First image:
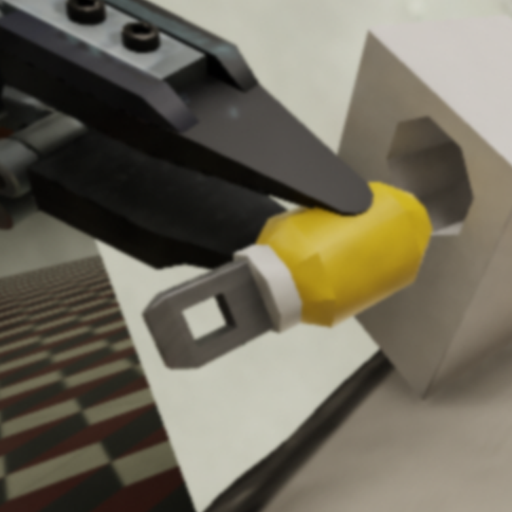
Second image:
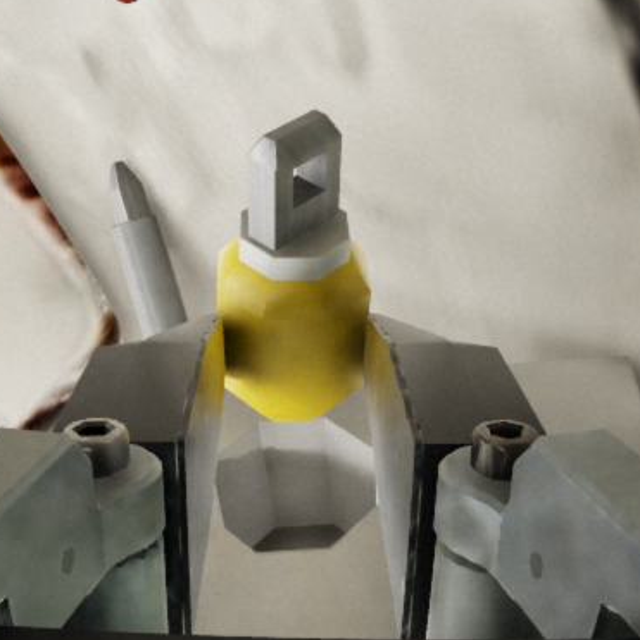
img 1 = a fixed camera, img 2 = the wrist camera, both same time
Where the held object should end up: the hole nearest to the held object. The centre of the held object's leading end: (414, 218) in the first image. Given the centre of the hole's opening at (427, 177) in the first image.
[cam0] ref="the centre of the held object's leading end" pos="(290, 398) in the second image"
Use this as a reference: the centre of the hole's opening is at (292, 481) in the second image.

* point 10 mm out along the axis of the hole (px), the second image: (285, 437)
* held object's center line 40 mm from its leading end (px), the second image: (294, 168)
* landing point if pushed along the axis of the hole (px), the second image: (295, 440)
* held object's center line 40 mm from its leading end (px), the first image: (201, 319)
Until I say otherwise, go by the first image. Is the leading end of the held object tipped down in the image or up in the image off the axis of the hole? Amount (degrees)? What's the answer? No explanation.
up, 4°
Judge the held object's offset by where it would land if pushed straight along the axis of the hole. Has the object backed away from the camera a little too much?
No
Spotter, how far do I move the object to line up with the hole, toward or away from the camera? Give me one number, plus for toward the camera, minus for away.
-4 mm
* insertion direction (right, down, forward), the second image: [0.19, 0.68, 0.71]
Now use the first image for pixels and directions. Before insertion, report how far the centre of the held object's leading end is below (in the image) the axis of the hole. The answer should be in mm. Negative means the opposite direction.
7
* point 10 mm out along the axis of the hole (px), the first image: (388, 190)
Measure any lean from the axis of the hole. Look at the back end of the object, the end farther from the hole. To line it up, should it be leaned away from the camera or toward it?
Toward it
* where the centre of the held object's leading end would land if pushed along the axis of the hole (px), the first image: (451, 204)
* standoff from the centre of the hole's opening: 9 mm
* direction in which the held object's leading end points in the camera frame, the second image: [0.08, 0.69, 0.72]
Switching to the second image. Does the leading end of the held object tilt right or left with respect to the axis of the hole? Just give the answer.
left
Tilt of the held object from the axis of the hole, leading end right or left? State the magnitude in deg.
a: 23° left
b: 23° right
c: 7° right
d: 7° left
d
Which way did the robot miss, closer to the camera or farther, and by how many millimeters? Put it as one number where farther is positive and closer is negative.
+8 mm
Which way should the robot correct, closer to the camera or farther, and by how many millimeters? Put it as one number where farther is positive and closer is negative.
-8 mm
